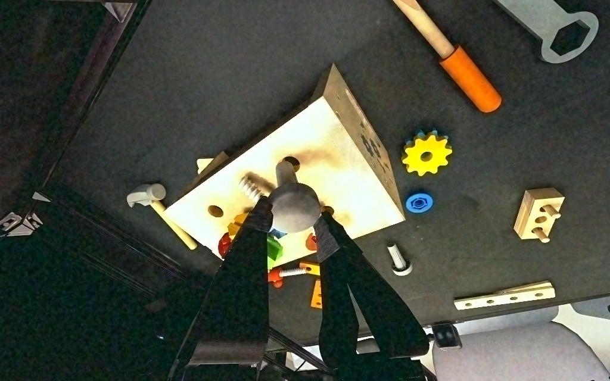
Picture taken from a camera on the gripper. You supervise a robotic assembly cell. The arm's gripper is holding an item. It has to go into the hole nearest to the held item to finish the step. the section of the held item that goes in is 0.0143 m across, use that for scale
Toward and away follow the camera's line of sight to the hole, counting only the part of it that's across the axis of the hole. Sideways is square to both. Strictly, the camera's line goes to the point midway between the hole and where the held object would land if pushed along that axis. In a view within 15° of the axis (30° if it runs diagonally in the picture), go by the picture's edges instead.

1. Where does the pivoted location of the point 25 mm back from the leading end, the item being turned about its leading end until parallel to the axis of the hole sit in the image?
[276, 187]
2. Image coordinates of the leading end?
[284, 168]
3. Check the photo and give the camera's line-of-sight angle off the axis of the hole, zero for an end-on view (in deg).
33
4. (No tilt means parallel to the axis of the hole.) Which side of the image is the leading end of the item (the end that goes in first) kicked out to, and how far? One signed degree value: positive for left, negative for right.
17°
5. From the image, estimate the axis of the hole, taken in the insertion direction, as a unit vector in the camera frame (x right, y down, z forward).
[0.15, -0.60, 0.79]
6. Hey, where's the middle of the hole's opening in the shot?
[290, 164]
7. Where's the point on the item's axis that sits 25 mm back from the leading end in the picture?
[288, 186]
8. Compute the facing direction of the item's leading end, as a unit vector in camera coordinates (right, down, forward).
[-0.18, -0.56, 0.81]
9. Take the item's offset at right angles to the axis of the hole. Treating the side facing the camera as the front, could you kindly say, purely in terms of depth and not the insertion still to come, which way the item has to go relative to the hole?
Toward the front
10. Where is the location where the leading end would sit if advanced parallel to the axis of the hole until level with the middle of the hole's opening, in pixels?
[286, 164]
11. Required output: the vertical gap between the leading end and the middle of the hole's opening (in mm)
6
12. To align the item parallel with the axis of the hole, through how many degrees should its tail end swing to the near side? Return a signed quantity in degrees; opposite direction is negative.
-9
